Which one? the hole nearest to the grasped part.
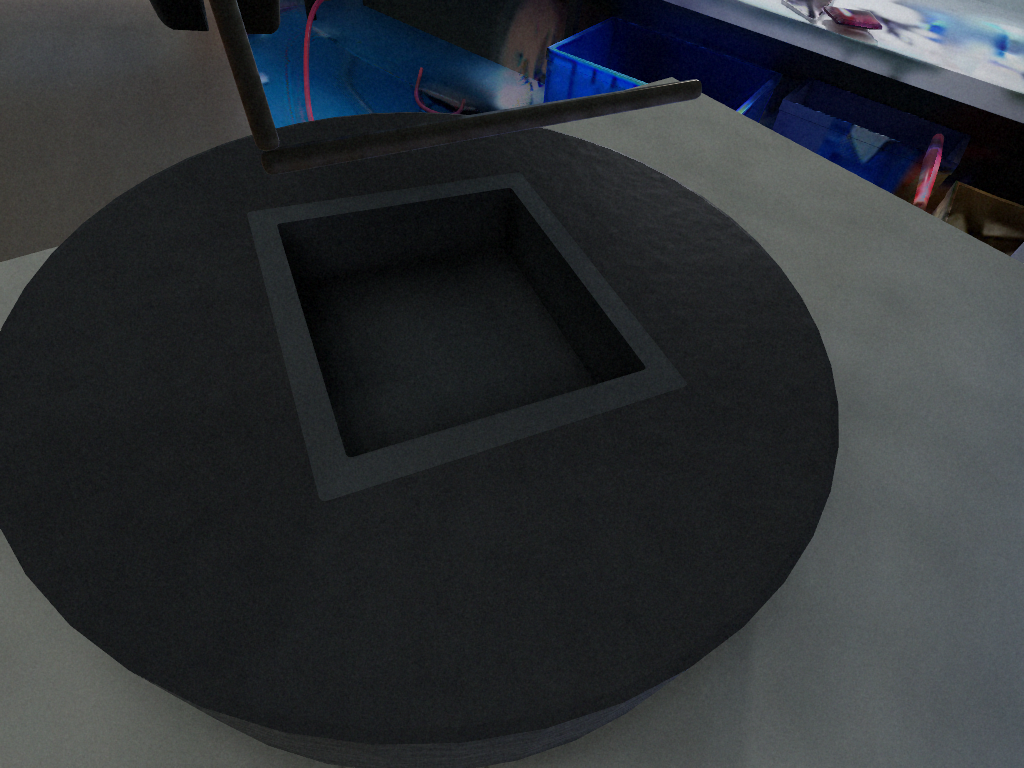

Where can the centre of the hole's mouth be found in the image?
[448, 291]
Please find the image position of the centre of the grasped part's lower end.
[439, 136]
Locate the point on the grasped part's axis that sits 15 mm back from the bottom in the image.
[424, 54]
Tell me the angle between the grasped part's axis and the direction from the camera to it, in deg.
88
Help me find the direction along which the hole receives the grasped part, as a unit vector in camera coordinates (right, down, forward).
[-0.10, 0.63, 0.77]
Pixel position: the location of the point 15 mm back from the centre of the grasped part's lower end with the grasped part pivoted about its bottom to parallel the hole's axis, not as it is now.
[439, 59]
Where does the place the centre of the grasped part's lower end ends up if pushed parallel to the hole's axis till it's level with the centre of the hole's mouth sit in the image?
[440, 291]
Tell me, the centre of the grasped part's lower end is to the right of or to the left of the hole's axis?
Left
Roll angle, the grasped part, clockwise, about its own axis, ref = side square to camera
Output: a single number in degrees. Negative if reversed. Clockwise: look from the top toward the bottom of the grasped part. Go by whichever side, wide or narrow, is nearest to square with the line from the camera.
-15
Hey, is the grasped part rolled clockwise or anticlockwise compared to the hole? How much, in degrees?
1 degree clockwise
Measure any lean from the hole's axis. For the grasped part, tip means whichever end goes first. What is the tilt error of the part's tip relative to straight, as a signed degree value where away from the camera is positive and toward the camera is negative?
-25°
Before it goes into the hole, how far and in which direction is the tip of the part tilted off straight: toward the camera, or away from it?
25° toward the camera
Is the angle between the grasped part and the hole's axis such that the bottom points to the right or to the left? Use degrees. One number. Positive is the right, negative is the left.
12
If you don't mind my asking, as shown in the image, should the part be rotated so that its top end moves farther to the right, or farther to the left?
Its top end should move 12° farther to the right.
